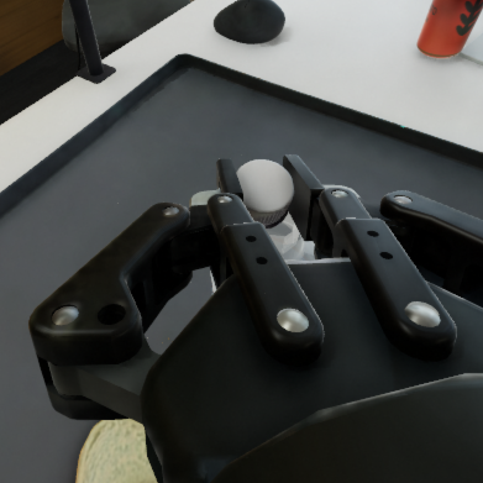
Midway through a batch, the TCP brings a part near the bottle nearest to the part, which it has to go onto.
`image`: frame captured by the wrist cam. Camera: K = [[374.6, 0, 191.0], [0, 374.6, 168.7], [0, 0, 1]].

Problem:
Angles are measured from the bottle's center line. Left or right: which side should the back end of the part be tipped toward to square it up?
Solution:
Left
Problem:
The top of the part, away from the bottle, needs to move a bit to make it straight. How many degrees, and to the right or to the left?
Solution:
5.6° to the left
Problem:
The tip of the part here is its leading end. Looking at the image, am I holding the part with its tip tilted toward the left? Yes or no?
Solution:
Yes
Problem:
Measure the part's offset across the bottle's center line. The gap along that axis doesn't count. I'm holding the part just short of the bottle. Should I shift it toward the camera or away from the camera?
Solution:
I should shift it toward the camera.
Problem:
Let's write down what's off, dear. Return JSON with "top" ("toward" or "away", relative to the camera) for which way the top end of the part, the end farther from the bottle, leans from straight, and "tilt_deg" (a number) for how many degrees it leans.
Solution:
{"top": "toward", "tilt_deg": 11.4}
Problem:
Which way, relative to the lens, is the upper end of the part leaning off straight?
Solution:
Toward the lens
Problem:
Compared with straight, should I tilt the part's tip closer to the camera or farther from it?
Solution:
Closer to the camera.
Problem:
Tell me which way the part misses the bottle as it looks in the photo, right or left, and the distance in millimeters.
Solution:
Left, 9.7 millimeters
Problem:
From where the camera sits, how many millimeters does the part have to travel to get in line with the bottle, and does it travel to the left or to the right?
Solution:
9.7 mm, to the right
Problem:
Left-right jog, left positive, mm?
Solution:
-9.7 mm
